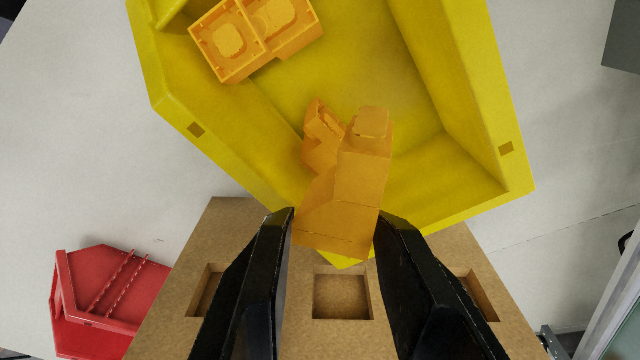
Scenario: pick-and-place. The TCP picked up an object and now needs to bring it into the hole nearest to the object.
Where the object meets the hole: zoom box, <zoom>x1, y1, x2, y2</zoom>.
<zoom>130, 10, 480, 360</zoom>
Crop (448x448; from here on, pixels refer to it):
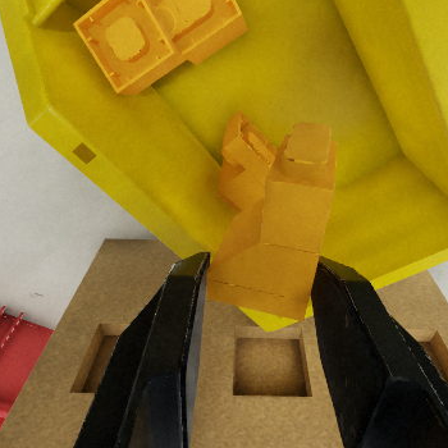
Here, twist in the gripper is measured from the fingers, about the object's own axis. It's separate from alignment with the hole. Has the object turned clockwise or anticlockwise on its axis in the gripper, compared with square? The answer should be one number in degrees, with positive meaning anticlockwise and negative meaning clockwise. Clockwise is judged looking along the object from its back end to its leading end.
-15.8
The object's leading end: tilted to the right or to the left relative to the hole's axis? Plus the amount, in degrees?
1.0° left
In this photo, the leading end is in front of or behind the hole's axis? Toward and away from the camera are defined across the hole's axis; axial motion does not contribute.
in front
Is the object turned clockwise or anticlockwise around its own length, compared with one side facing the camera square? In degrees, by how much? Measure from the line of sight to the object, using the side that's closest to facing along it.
7.6° clockwise
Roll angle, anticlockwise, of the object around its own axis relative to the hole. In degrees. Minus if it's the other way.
-14.5
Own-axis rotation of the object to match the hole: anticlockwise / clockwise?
anticlockwise
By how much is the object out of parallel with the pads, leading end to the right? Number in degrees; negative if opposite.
1.0
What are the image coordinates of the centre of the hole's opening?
[269, 357]
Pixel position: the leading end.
[264, 275]
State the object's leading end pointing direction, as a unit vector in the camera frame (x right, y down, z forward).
[-0.03, 0.81, 0.59]
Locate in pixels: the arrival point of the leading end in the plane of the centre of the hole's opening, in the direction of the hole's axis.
[256, 376]
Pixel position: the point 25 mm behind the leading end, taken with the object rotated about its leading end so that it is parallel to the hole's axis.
[268, 217]
